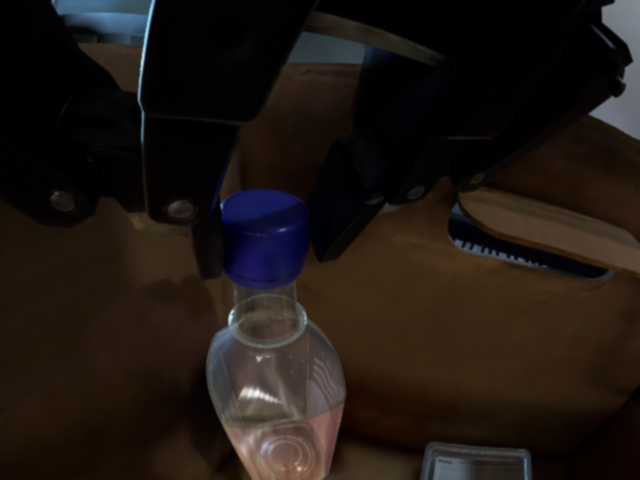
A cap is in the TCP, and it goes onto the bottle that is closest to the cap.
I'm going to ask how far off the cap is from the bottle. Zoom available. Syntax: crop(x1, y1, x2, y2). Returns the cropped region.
crop(220, 160, 360, 300)
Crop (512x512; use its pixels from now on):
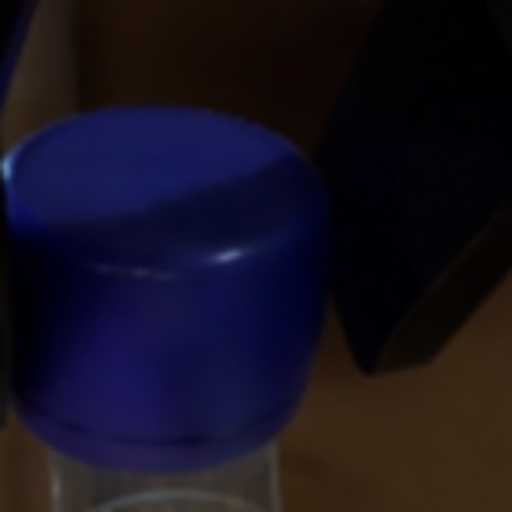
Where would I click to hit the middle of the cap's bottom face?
(154, 369)
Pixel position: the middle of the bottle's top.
(161, 438)
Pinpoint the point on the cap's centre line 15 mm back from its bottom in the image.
(158, 237)
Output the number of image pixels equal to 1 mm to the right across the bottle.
9.9
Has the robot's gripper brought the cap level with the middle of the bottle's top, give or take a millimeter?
No
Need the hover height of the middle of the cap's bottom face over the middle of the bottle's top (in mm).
8.2 mm
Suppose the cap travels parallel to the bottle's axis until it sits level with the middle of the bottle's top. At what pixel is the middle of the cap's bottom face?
(159, 441)
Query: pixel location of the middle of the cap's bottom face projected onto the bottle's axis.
(156, 367)
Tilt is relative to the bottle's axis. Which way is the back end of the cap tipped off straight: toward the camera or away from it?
The back end is tipped toward the camera.
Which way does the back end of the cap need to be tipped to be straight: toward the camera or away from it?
The back end needs to be tipped away from the camera.
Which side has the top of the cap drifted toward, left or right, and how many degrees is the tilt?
Right, 4°
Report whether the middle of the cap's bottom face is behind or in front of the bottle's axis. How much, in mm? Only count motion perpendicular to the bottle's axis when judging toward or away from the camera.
In front, 0.5 mm
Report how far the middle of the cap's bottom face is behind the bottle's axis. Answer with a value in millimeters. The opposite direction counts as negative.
-0.5
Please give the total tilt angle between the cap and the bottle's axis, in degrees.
11 degrees
